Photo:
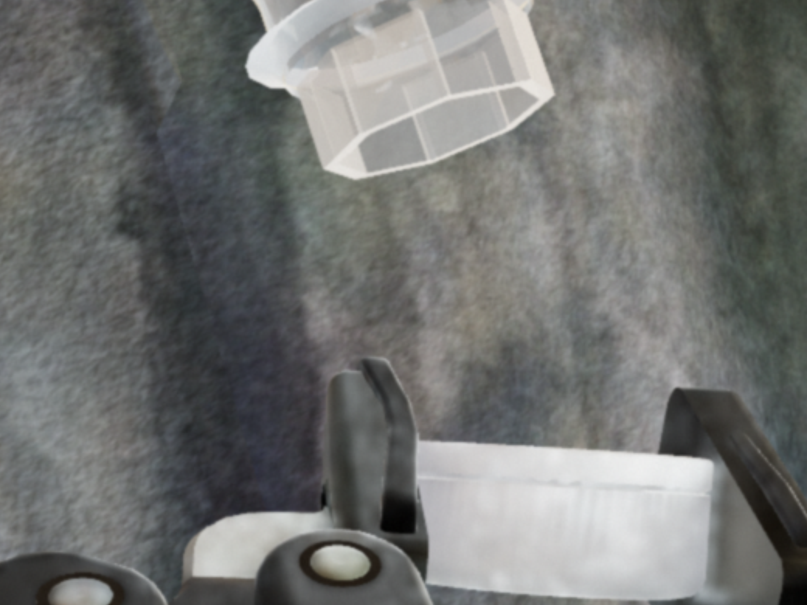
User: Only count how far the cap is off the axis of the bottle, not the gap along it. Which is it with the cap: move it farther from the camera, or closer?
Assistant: Move it farther from the camera, 7.5 mm.
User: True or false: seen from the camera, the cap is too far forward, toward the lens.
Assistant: True
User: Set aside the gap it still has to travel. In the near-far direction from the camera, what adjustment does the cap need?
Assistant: Move it farther from the camera.
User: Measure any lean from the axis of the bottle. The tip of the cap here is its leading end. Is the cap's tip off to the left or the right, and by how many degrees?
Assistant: The right, 22.0°
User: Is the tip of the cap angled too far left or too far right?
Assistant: Too far right
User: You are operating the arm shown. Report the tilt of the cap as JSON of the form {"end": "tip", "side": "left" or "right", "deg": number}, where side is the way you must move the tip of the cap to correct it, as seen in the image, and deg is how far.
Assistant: {"end": "tip", "side": "left", "deg": 22.0}
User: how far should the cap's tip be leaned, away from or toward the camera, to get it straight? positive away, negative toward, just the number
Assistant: +1.9°
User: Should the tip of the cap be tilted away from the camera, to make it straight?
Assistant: Yes
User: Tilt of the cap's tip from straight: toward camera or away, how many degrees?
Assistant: Toward, 1.9°
